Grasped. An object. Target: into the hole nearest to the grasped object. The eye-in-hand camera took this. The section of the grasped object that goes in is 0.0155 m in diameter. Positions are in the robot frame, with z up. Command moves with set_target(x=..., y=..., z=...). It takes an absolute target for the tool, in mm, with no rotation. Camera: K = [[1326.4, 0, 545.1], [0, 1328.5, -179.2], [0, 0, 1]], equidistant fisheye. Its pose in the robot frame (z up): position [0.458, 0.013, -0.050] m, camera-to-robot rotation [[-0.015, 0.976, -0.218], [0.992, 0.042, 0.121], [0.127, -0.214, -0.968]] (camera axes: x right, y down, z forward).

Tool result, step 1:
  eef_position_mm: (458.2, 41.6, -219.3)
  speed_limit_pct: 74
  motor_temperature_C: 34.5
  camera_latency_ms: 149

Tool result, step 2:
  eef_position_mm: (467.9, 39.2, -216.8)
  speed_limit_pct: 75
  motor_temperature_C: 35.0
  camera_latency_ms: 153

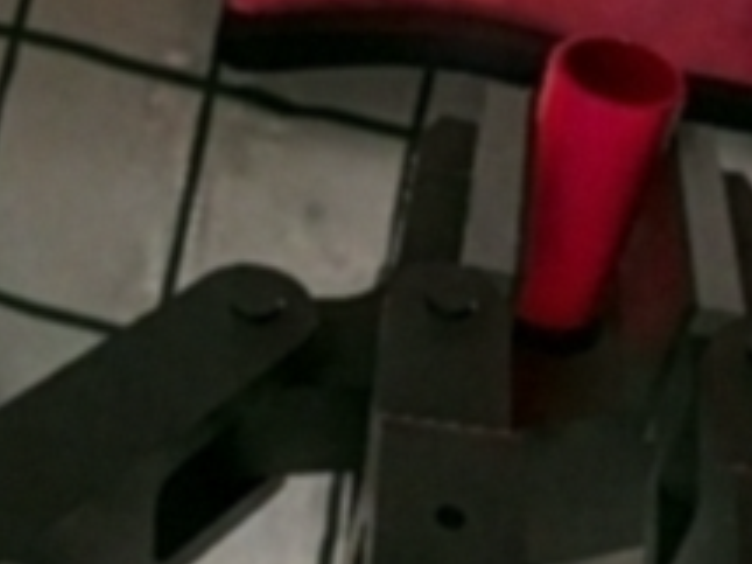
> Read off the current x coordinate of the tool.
467.9

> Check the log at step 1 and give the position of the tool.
(458.2, 41.6, -219.3)
